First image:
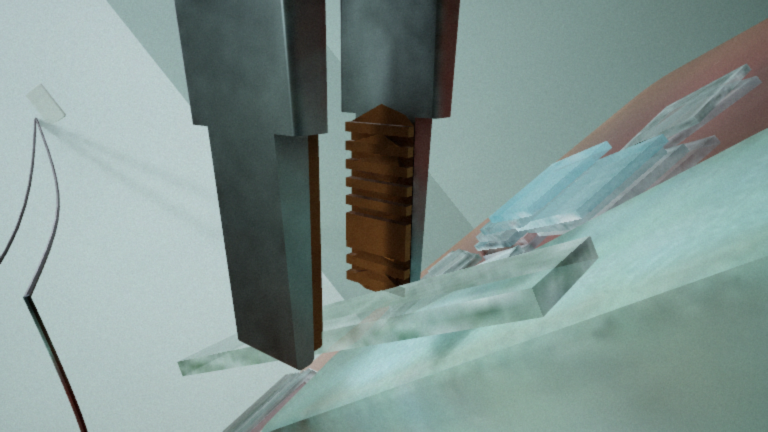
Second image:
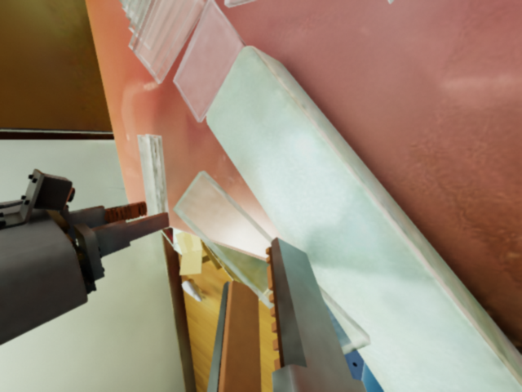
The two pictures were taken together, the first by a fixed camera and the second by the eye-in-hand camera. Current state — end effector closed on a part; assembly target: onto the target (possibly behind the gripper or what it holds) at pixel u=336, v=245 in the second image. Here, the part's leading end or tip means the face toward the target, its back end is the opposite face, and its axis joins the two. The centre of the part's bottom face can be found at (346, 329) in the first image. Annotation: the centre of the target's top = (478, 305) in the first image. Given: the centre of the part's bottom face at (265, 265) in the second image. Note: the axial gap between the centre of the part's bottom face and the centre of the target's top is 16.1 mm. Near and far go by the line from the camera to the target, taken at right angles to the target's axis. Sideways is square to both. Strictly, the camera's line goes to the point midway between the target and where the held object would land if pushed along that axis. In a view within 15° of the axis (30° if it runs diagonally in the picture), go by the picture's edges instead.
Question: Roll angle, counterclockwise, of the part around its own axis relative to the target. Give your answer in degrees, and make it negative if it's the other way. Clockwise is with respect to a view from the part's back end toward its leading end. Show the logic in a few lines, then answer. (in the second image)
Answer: Across its leading end, its midline runs from (190, 189) to (344, 345)
Matched to the target, that would run from (195, 182) to (335, 349)
So it's rolled about 6° counterclockwise
Final answer: 6

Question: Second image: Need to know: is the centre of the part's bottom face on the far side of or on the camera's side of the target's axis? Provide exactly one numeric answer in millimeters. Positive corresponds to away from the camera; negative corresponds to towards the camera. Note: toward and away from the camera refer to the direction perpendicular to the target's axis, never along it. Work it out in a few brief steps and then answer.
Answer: The second image: leading end at (265, 265), target at (336, 245)
The first image: leading end at (346, 329), target at (478, 305)
Let g be the gap along the axis, d the offset away from the second image's camera, and s the offset to the right in the second image
s ≈ -14.8 mm
In the second image it looks 25.7 mm out along the axis: 0.51 g + 0.85 d + 0.14 s = 25.7
In the first image it looks 12.4 mm out along the axis: 0.97 g - 0.21 d - 0.12 s = 12.4
Solving: g = 16.0 mm, d = 23.1 mm
Final answer: 23.1

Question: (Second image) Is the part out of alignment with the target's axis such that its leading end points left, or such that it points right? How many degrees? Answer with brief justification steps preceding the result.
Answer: Leading end at (265, 265)
10 mm back along its center line: (258, 280)
If it were straight, that would be at (251, 277)
The difference has a component of 6.7 px right
At about 2.57 px/mm, that's 6.7 / 2.57 = 2.6 mm
Its back end leans asin(2.6 / 10) = 15° that way, so its leading end points left
Final answer: Left, 15 deg

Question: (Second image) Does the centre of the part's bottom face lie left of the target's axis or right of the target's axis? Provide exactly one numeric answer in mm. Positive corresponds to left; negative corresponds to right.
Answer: 14.8
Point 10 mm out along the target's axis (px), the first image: (450, 271)
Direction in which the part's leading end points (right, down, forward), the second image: [0.32, -0.27, 0.91]
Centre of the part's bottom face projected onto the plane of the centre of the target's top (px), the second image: (283, 250)
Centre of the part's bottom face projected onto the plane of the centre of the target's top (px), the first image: (395, 391)

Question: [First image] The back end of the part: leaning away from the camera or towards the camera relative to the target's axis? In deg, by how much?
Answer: Towards, 1 deg

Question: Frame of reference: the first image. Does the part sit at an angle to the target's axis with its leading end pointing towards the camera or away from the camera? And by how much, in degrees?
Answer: Away, 1 deg
